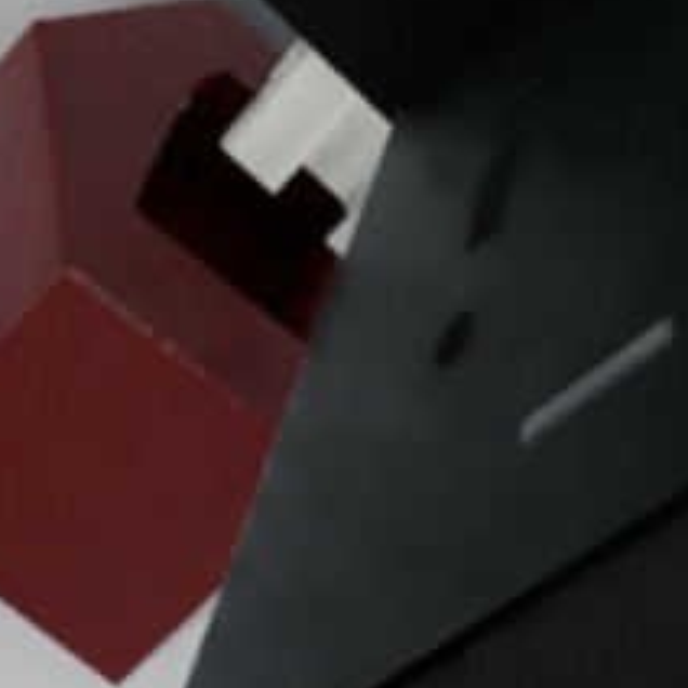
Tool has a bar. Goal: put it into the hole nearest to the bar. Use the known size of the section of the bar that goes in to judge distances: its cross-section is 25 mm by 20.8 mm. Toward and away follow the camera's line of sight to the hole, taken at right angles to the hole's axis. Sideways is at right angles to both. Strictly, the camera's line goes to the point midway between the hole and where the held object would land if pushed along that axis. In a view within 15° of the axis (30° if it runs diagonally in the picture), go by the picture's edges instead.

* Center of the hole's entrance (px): (264, 197)
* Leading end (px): (341, 155)
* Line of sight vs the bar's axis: 55 deg
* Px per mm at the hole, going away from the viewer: 5.6
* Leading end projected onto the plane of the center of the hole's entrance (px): (273, 225)

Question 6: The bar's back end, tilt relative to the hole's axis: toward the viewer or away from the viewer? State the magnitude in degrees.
5 deg toward

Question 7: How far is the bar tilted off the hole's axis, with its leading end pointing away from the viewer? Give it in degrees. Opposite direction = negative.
5

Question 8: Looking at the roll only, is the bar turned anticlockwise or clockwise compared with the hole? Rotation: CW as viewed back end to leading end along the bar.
Clockwise

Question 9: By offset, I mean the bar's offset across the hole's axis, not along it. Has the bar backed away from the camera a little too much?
No

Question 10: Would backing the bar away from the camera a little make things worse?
No

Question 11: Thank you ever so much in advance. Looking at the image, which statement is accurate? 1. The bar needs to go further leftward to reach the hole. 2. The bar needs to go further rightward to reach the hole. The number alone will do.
1

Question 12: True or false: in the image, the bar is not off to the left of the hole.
True
